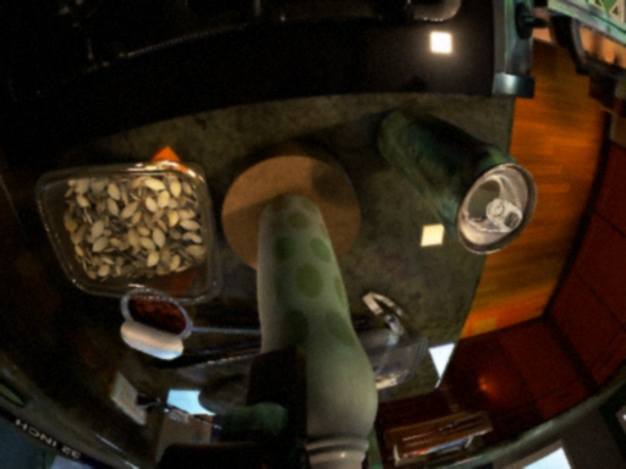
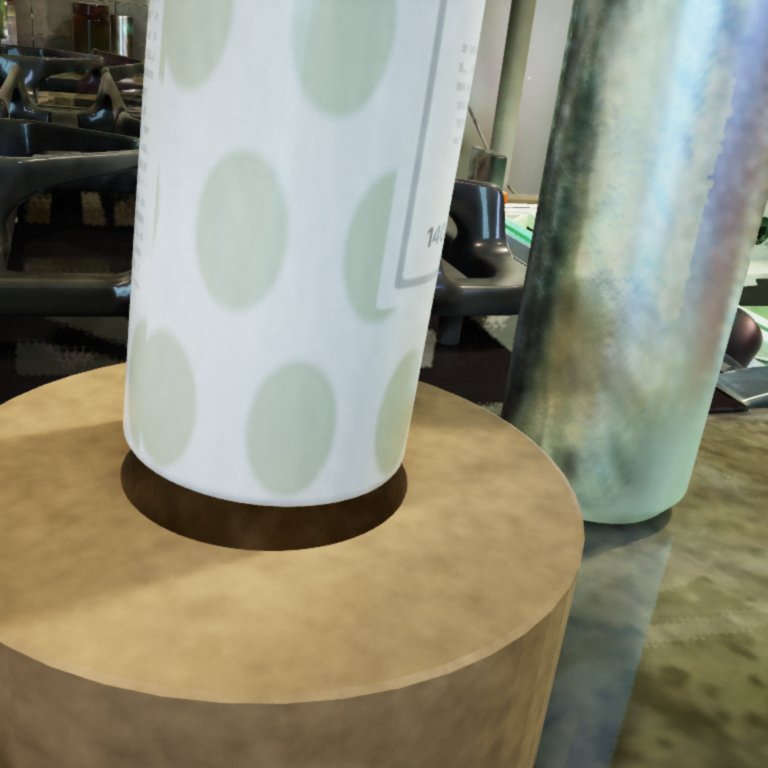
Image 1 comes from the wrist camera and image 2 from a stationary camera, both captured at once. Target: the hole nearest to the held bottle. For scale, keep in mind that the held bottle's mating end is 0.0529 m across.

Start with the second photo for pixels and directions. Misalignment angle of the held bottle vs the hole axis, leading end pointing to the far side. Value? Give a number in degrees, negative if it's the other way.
-2
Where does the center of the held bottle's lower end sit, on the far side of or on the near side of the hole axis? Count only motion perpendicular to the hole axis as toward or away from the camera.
Far side
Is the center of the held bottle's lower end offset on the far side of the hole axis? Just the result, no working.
Yes
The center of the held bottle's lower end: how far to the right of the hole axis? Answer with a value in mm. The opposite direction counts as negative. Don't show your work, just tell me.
-0.6
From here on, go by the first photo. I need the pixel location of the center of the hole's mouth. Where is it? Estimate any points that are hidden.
(291, 223)
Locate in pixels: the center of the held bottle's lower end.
(291, 223)
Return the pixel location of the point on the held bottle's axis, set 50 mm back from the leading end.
(295, 257)
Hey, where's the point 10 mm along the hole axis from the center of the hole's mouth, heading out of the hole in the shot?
(291, 230)
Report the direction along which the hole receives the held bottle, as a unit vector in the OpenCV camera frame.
[-0.07, -0.53, 0.85]
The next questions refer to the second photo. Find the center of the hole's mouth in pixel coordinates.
(267, 469)
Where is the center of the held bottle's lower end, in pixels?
(266, 442)
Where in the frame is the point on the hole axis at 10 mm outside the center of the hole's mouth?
(270, 422)
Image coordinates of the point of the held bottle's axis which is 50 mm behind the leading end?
(297, 179)
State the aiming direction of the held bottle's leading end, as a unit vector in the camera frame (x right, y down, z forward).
[-0.16, 0.92, 0.36]
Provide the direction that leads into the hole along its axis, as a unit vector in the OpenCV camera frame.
[-0.10, 0.91, 0.40]
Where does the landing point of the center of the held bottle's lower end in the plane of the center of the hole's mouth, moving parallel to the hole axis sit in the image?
(265, 461)
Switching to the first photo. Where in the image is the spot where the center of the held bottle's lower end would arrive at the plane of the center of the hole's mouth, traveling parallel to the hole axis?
(291, 220)
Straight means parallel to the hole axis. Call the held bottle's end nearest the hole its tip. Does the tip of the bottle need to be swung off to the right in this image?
Yes.
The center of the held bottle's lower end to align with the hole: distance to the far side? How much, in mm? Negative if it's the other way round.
+3.2
